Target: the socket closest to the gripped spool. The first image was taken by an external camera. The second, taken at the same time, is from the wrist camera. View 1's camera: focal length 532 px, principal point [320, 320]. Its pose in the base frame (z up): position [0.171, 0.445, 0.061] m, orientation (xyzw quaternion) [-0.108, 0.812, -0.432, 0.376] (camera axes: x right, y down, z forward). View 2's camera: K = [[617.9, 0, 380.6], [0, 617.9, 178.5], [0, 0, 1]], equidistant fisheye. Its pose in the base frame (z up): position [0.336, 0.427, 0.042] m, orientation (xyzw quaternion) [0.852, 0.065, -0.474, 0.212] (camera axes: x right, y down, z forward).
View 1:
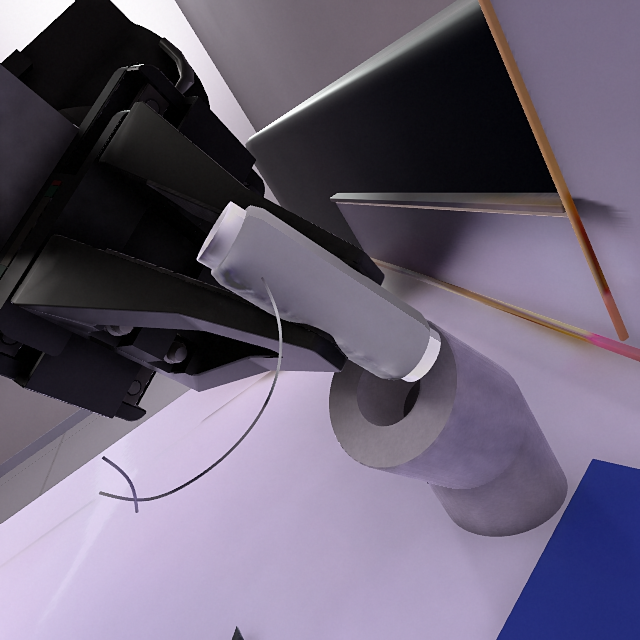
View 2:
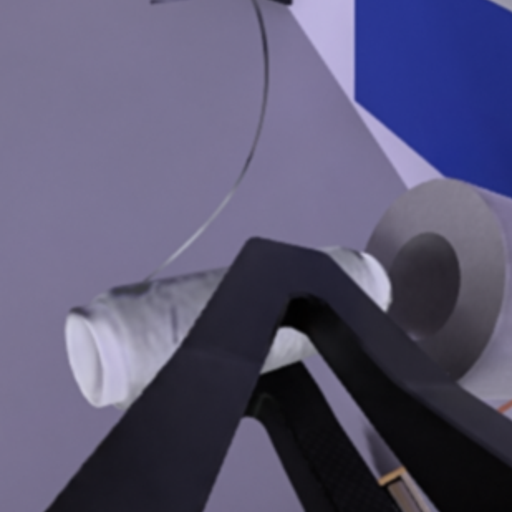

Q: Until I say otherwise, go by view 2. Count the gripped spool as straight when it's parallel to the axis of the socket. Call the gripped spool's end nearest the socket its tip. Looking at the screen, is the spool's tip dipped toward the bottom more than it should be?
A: No
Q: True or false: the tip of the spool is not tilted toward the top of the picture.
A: False
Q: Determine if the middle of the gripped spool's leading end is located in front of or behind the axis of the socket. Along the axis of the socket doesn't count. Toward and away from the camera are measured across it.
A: Behind
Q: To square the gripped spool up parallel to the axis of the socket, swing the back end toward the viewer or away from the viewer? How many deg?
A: Away, 13°
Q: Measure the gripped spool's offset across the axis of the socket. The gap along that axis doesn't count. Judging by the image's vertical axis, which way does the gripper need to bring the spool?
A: Up
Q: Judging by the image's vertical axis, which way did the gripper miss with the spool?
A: Down
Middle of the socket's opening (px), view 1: [387, 387]
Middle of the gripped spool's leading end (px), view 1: [420, 356]
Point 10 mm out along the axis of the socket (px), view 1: [363, 377]
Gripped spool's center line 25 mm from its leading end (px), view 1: [339, 306]
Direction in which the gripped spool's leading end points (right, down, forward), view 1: [0.81, 0.48, 0.33]
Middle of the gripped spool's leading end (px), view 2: [363, 288]
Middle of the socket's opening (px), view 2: [420, 285]
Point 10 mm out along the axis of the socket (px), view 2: [378, 277]
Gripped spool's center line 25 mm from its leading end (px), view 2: [264, 315]
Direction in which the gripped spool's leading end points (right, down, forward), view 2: [0.65, -0.06, 0.75]
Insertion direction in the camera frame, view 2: [0.78, 0.25, 0.58]
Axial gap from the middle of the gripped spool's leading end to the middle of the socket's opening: 3.0 mm
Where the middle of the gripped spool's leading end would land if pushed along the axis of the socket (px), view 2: [375, 290]
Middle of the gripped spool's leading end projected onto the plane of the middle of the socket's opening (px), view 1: [427, 359]
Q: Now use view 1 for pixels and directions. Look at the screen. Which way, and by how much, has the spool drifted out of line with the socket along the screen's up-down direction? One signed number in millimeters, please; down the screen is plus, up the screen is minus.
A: -10.9 mm
